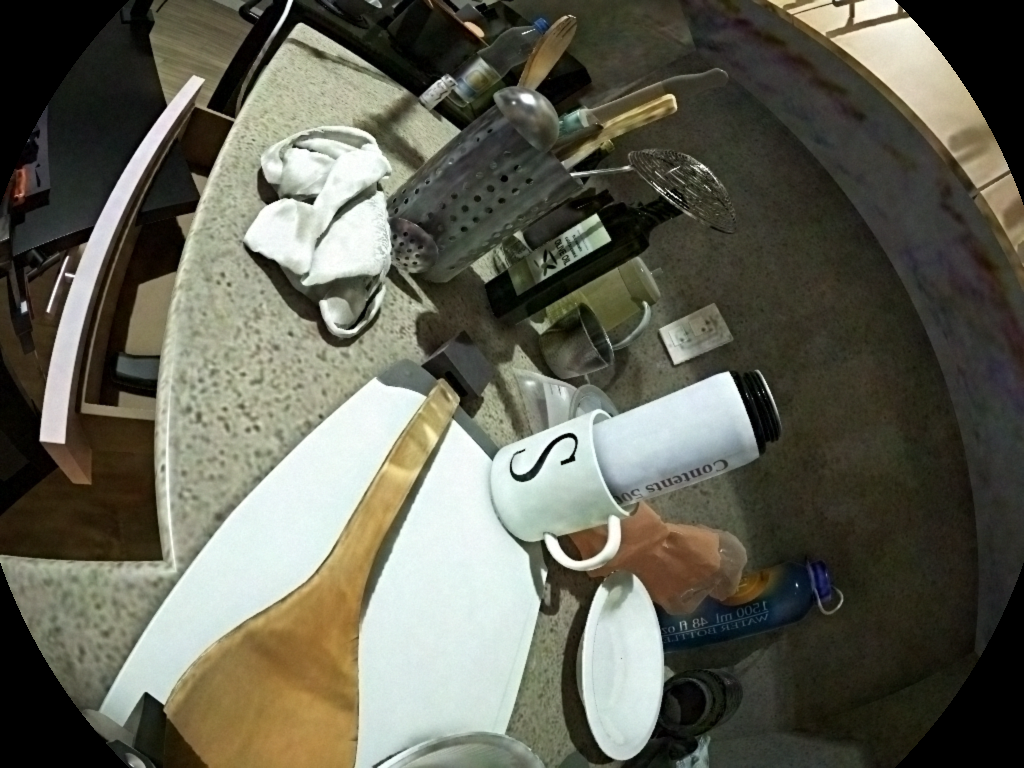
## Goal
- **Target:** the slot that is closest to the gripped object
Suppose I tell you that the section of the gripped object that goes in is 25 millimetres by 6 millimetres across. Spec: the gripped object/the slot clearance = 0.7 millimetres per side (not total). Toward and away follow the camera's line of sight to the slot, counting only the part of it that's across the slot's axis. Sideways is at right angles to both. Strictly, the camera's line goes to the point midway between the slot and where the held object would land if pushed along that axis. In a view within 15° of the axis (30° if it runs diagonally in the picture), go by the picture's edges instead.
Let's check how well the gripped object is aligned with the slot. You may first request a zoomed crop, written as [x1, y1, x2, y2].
[370, 350, 500, 480]
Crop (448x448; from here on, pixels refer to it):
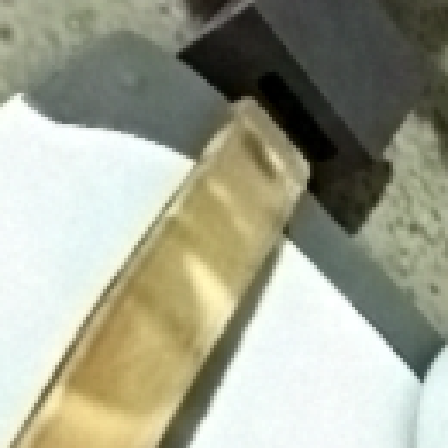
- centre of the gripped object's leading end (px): (273, 135)
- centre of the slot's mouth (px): (297, 117)
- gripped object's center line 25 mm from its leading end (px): (248, 178)
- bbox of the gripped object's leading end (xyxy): [238, 96, 308, 174]
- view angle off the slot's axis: 39°
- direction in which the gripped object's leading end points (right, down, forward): [0.07, -0.36, 0.93]
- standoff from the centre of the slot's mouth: 13 mm
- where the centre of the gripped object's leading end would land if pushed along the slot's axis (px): (294, 109)
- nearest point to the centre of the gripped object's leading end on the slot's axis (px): (276, 143)

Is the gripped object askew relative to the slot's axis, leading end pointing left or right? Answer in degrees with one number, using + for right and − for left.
-3

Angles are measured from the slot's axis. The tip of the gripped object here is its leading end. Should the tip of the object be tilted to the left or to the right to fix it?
The tip should be tilted to the right.

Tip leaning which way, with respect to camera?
Away from the camera.

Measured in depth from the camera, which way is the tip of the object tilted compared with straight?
Away from the camera
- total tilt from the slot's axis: 15°
